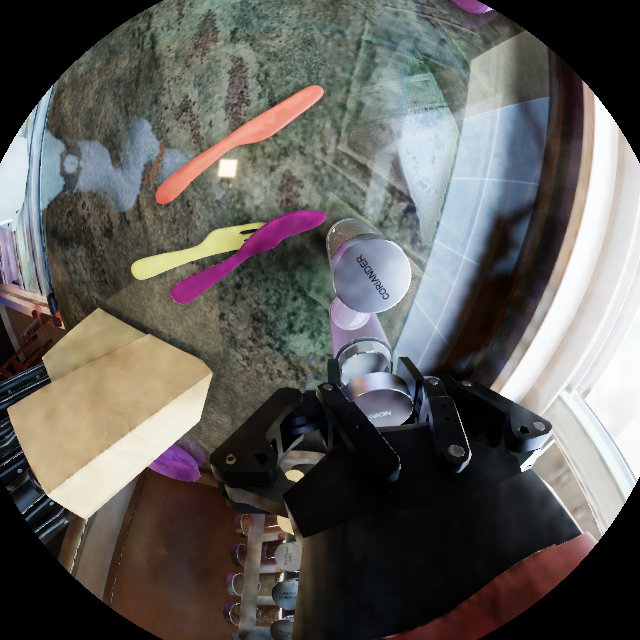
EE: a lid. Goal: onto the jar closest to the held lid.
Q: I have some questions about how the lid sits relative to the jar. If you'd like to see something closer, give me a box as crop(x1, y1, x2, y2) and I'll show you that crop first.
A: crop(310, 320, 440, 450)
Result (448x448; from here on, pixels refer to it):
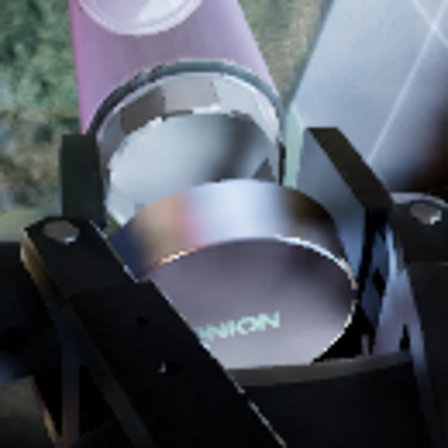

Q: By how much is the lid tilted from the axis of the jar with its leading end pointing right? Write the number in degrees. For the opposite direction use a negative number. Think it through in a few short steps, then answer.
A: Leading end at (218, 270)
10 mm back along its center line: (227, 314)
If it were straight, that would be at (229, 314)
The difference has a component of 1.3 px left
At about 6.05 px/mm, that's 1.3 / 6.05 = 0.2 mm
Its back end leans asin(0.2 / 10) = 1° that way, so its leading end points right
Answer: +1

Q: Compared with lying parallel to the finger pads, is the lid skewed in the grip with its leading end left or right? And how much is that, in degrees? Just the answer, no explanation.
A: 0°

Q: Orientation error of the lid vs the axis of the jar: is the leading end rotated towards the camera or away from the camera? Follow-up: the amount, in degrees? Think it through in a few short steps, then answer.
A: Leading end at (218, 270)
10 mm back along its center line: (227, 314)
If it were straight, that would be at (229, 314)
The difference has a component of 0.3 px away from the camera
At about 3.54 px/mm, that's 0.3 / 3.54 = 0.1 mm
Its back end leans asin(0.1 / 10) = 1° that way, so its leading end points towards the camera
Answer: 1° towards
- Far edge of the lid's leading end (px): (234, 338)
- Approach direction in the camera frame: [-0.02, -0.50, 0.87]
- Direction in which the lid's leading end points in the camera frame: [0.00, -0.51, 0.86]
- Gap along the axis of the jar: 25.8 mm
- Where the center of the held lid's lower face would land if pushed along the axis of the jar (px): (194, 172)
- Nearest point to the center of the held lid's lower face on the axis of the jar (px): (219, 277)
